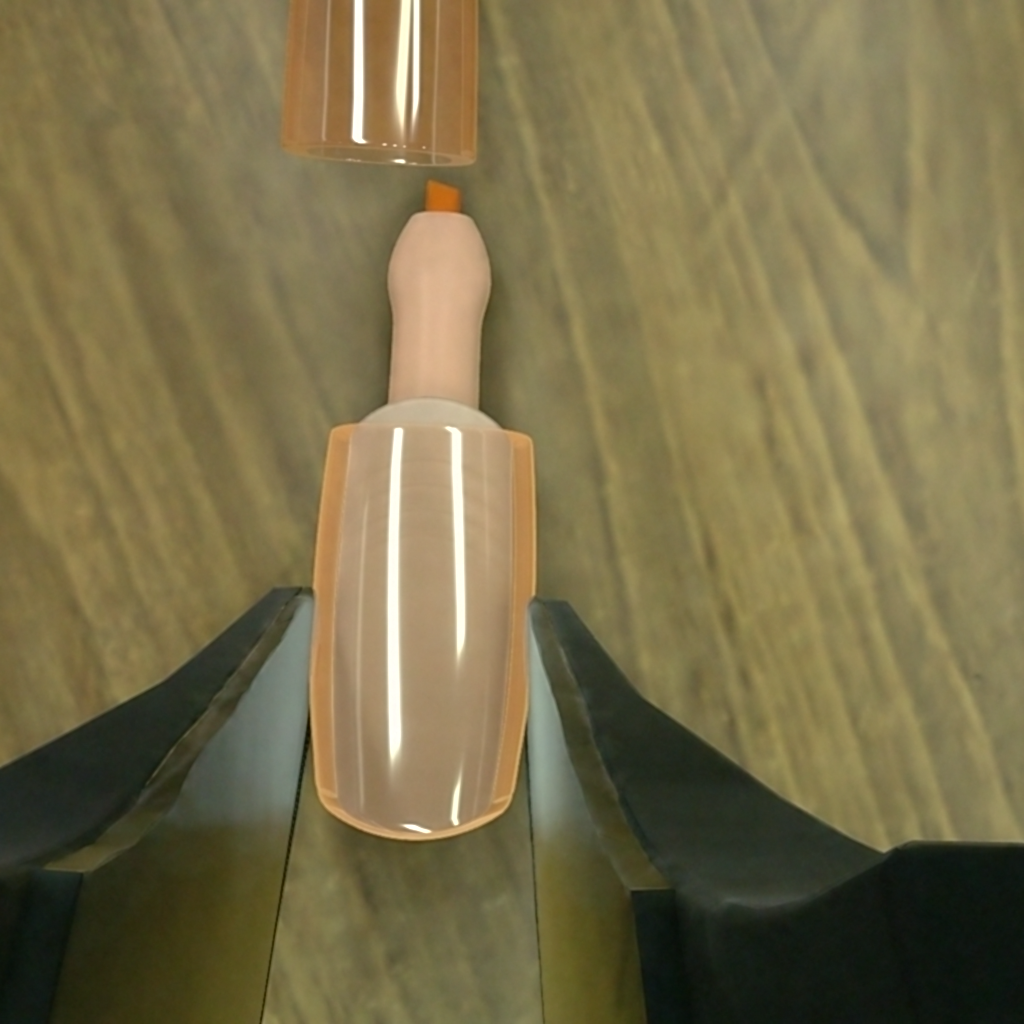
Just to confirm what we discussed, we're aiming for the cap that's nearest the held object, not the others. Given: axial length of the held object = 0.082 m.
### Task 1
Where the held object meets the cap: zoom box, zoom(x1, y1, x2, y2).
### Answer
zoom(220, 20, 750, 550)
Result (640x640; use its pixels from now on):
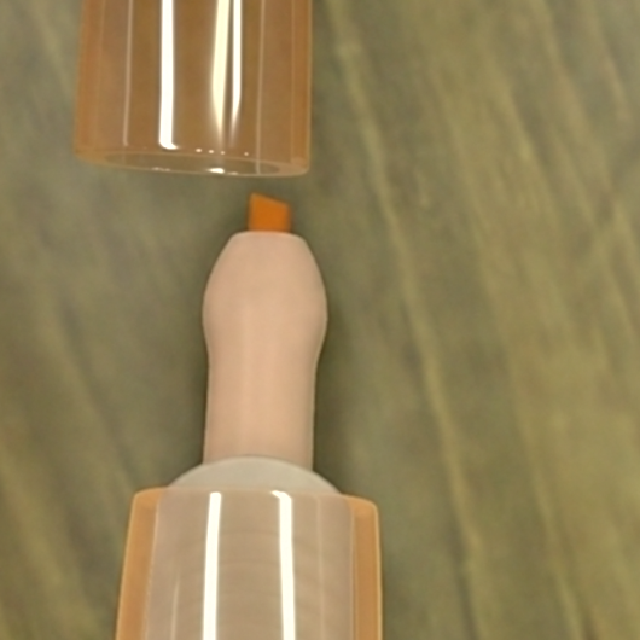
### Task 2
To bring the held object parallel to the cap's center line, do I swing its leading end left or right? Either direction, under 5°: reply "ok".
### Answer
ok
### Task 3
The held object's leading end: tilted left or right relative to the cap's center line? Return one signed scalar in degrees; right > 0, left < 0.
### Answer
1
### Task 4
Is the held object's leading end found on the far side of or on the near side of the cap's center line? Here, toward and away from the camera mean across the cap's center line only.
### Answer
Near side
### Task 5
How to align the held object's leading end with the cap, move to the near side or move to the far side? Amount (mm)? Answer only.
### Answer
1.9 mm to the far side
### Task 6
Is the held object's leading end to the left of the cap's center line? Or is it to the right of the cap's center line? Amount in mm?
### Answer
8.5 mm right
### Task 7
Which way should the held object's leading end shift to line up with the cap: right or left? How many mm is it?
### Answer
8.5 mm left
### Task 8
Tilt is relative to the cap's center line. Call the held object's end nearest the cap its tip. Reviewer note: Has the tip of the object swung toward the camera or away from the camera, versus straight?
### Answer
The tip has swung 16° away from the camera.
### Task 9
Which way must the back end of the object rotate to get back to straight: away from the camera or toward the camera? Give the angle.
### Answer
Away from the camera, 16°
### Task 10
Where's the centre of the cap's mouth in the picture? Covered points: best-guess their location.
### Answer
[191, 163]
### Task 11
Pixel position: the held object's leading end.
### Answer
[270, 195]
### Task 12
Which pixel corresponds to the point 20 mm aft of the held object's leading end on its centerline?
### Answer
[262, 377]
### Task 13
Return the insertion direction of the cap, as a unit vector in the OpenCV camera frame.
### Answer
[0.05, -0.99, -0.14]
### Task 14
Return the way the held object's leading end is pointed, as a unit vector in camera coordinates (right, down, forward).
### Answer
[0.03, -0.99, 0.14]
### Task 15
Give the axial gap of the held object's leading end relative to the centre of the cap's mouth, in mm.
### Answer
3.0
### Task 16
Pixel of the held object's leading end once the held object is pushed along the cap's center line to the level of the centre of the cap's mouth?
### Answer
[271, 166]
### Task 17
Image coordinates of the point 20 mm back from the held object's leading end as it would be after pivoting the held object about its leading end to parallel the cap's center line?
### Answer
[261, 384]
